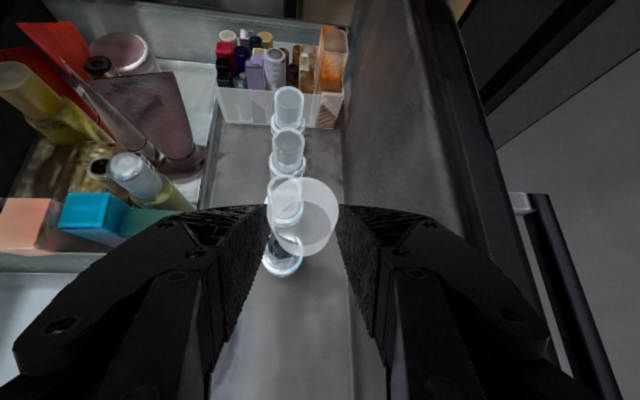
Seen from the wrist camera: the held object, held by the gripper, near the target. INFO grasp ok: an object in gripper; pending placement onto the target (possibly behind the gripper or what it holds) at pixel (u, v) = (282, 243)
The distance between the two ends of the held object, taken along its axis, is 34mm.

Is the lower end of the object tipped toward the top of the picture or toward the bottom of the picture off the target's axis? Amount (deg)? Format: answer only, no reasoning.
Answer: up, 2°
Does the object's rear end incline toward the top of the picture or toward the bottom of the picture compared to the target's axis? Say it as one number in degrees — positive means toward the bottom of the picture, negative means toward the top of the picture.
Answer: 2
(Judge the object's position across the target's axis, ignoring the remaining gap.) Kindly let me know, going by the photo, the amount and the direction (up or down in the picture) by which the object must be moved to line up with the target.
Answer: Up, 6 mm
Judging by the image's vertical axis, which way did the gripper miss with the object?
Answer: Down
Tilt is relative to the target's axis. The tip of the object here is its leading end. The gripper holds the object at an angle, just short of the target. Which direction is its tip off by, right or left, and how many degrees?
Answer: Right, 5 degrees
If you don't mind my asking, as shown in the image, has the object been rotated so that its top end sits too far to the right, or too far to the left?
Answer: Its top end sits 5° too far to the left.
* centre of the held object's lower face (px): [303, 227]
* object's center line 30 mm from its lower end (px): [303, 211]
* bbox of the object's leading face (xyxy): [274, 201, 331, 256]
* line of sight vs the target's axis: 12°
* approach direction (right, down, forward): [-0.14, 0.36, 0.92]
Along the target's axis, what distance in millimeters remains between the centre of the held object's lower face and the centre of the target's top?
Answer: Hard to tell when looking along the axis: about 63 to 86 mm. A look from the side would help.
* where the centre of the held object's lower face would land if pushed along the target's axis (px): [295, 251]
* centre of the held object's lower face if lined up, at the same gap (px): [283, 216]
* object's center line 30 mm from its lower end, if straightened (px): [308, 210]
